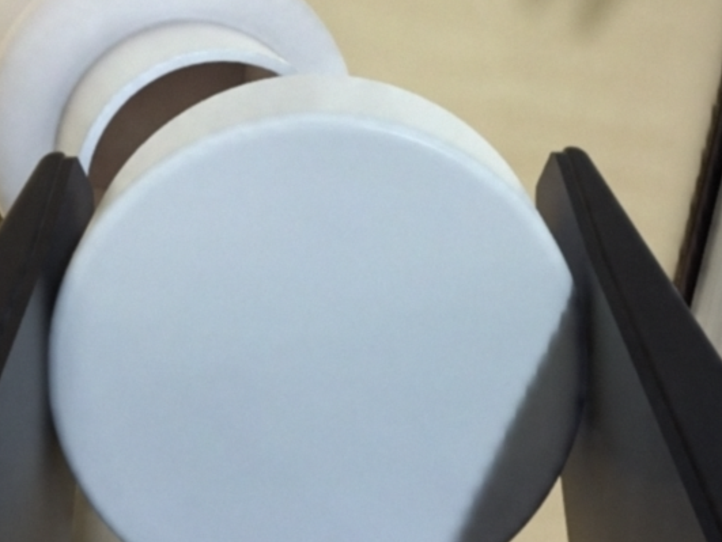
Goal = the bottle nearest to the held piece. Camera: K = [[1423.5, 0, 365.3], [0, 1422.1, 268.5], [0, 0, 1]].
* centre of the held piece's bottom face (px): (317, 310)
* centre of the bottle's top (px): (219, 192)
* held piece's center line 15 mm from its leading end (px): (319, 367)
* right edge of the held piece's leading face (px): (554, 303)
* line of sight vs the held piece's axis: 18°
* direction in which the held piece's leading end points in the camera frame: [-0.04, -0.29, 0.96]
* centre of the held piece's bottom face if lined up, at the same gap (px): (312, 310)
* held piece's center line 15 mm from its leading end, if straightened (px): (367, 373)
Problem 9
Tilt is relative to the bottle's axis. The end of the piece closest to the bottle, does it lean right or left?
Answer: It leans right.
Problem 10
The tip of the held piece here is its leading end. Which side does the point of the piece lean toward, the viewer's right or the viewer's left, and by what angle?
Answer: The viewer's right, 16°
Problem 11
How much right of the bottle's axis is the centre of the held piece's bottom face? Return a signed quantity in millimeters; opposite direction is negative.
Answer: 0.5
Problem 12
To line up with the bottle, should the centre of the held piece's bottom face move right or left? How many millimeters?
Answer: left, 0.5 mm
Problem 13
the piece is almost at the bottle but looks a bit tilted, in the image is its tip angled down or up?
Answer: its tip is angled down.
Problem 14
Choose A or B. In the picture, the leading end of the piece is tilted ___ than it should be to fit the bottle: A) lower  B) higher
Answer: A
